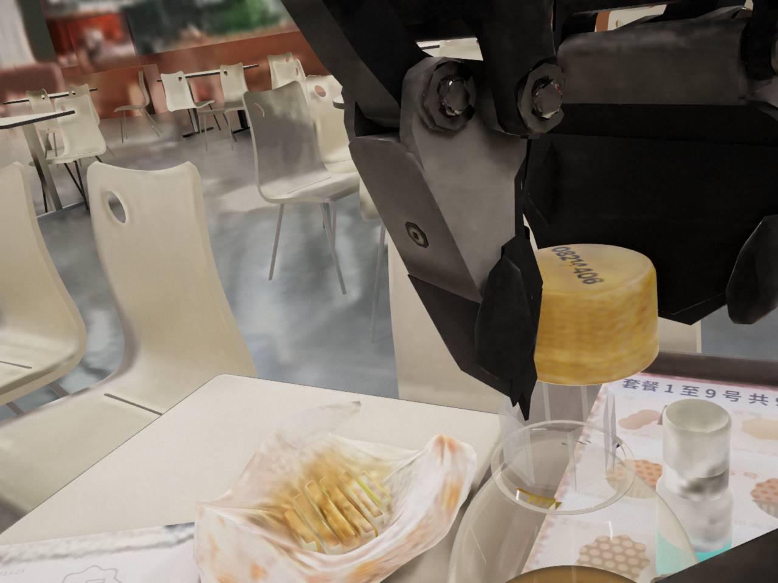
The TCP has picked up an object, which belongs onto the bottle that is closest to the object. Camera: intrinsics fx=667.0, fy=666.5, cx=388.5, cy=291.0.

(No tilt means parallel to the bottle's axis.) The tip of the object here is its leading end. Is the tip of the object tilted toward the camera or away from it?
toward
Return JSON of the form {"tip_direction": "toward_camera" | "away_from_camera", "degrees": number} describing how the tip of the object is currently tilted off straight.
{"tip_direction": "toward_camera", "degrees": 2.9}
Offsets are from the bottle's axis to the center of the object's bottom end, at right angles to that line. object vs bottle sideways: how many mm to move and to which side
4.8 mm, left
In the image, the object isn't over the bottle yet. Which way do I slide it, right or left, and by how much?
Left, 4.8 mm
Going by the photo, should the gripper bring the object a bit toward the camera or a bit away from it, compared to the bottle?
A bit away from the camera, 2.4 mm.
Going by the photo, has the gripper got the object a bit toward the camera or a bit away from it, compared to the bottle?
A bit toward the camera, 2.4 mm.
